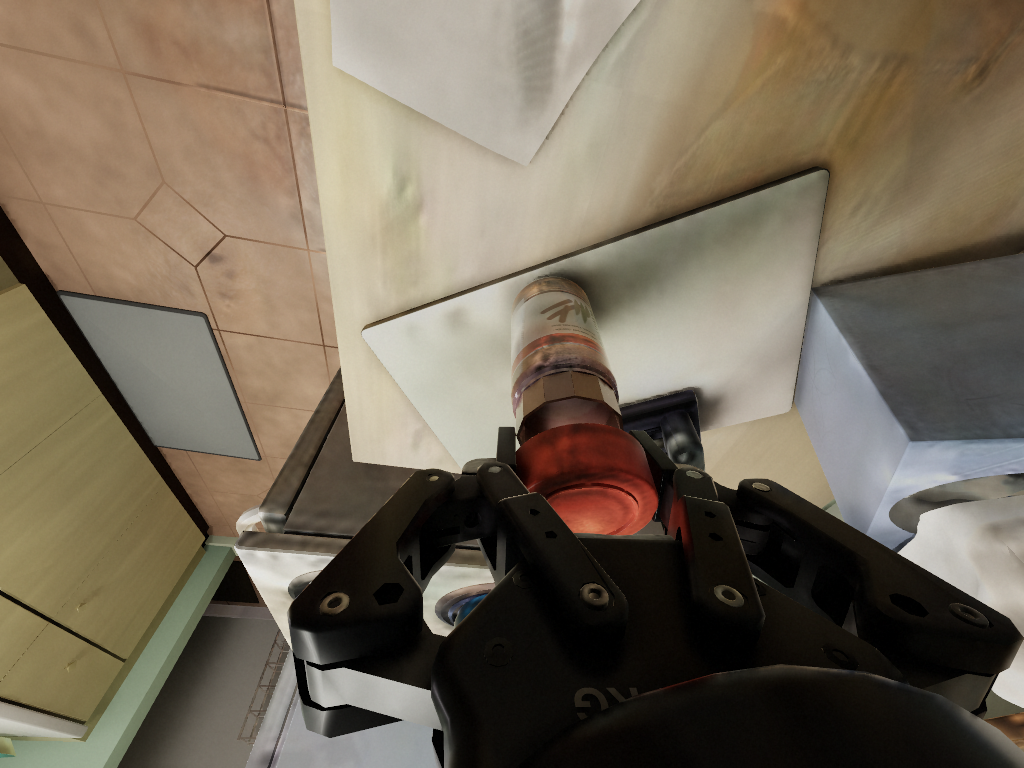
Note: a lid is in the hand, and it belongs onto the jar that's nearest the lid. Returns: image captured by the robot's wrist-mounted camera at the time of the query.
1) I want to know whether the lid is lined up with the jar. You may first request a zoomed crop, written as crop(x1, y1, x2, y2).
crop(460, 350, 650, 540)
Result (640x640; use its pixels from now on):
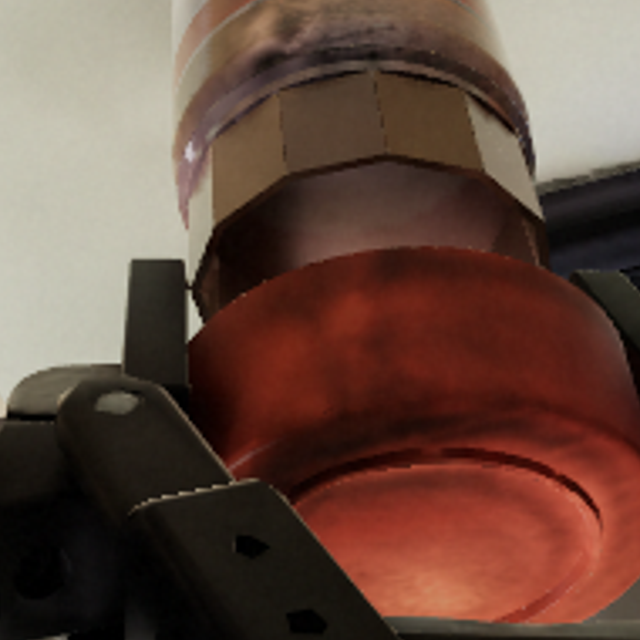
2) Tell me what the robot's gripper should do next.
Move the lid 2.4 mm away from the viewer. Then guide it straight on.
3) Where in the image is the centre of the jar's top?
(370, 288)
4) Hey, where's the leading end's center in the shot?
(392, 404)
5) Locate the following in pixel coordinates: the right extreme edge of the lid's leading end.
(626, 372)
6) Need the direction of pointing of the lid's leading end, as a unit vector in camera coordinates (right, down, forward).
[-0.01, -0.64, 0.77]
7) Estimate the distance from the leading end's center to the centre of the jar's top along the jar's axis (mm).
20.8
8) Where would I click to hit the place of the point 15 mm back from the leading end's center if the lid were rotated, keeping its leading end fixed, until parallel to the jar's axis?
(410, 514)
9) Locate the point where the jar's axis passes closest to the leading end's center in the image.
(391, 416)
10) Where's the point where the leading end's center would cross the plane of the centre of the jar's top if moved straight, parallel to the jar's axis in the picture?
(371, 275)
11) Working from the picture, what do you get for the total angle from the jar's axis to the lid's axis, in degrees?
1
